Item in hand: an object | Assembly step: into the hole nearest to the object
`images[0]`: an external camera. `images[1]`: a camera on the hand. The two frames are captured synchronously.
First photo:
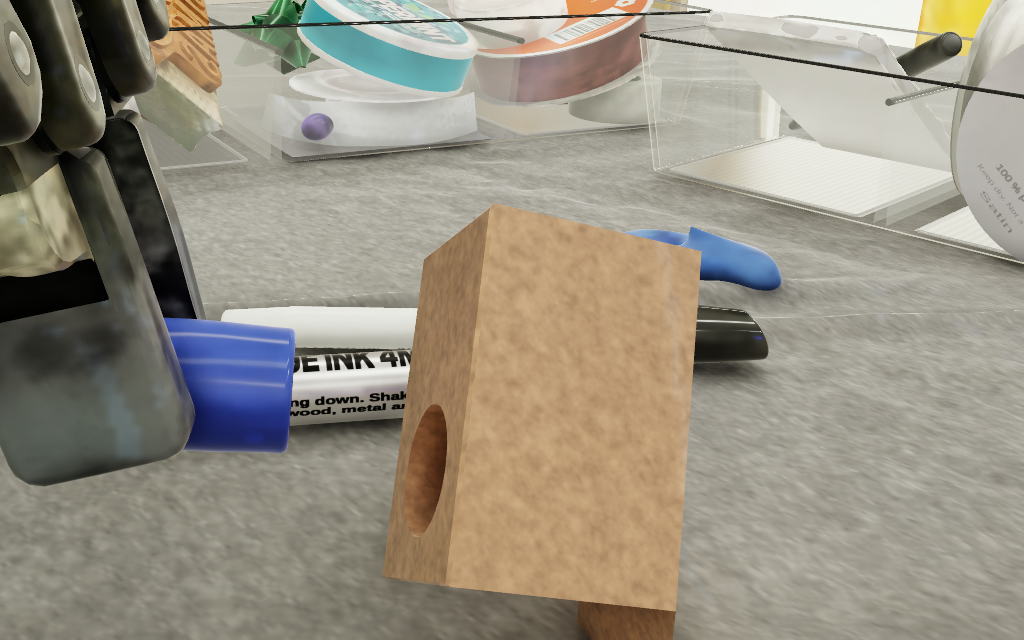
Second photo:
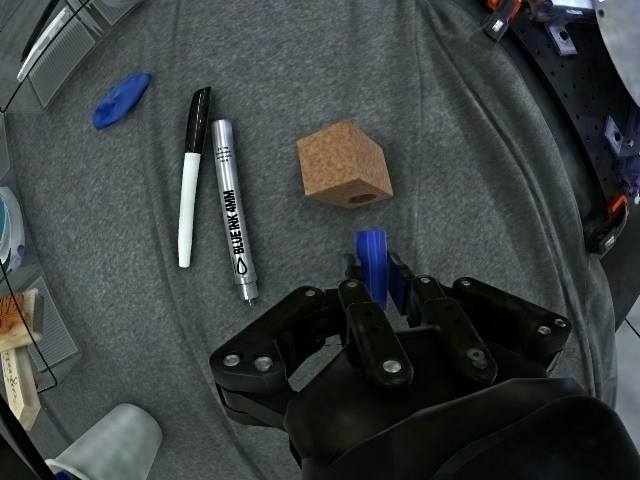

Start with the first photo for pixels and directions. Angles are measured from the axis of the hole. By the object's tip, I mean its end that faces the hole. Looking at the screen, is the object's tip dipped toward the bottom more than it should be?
No

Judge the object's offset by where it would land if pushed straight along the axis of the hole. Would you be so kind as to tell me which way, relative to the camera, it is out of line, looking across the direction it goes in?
Toward the camera

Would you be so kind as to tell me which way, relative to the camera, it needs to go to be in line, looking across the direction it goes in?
Away from the camera

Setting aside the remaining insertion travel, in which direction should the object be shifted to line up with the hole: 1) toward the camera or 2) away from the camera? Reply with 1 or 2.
2

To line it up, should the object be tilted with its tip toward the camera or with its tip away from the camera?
Tilt it 10° with its tip away from the camera.

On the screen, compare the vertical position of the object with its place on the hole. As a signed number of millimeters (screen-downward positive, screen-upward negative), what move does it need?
+8 mm

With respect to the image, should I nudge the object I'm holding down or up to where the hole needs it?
down
